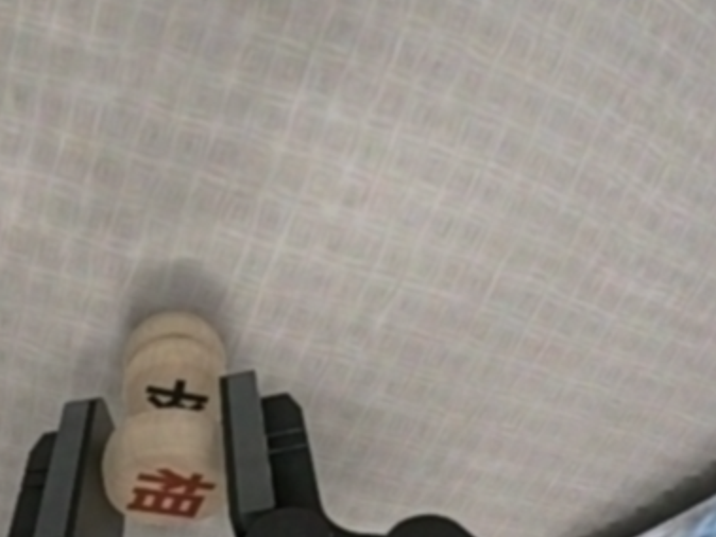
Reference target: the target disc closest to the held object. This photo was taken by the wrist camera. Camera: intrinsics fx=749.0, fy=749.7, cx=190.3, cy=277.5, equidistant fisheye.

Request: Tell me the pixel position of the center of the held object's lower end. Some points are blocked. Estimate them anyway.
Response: [169, 446]

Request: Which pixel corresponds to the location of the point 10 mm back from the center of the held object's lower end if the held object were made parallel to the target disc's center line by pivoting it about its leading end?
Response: [166, 482]

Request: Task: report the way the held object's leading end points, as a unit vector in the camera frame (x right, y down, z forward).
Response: [-0.04, -0.62, 0.79]

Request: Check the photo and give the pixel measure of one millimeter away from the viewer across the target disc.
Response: 3.6

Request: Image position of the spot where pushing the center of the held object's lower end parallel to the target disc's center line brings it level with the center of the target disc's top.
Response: [176, 364]

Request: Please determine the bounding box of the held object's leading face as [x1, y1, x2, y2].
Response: [106, 403, 232, 483]

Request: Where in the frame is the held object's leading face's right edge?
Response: [232, 446]

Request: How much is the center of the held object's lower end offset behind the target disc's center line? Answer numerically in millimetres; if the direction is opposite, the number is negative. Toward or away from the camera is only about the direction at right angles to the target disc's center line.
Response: -10.8

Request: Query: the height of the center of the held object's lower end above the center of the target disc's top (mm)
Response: 27.5 mm

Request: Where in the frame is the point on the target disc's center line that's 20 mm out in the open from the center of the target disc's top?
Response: [170, 462]

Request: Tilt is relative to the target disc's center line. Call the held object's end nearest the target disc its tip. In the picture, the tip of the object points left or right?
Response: left

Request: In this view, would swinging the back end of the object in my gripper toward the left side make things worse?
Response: No

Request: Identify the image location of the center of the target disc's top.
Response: [175, 404]

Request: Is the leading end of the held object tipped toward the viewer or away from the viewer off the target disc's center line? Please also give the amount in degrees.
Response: Toward, 11.0°

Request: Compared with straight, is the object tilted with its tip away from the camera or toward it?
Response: It's tilted with its tip toward the camera.
